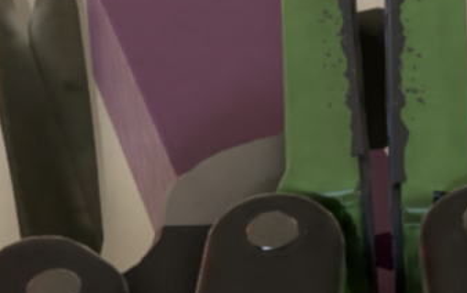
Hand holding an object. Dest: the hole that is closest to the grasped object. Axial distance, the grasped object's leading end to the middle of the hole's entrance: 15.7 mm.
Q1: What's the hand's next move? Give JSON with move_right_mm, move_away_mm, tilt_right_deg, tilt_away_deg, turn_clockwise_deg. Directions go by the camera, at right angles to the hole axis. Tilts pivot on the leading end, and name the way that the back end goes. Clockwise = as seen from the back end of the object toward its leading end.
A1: {"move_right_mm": 2.8, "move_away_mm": -1.7, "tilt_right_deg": 0, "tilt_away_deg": -7, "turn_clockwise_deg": 0}
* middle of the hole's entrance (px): [390, 250]
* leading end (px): [373, 142]
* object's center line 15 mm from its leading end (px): [377, 31]
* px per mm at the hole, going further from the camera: 5.8
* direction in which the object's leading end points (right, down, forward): [-0.02, 0.90, 0.44]
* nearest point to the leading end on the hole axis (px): [396, 153]
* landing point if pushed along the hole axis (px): [368, 239]
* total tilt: 7°
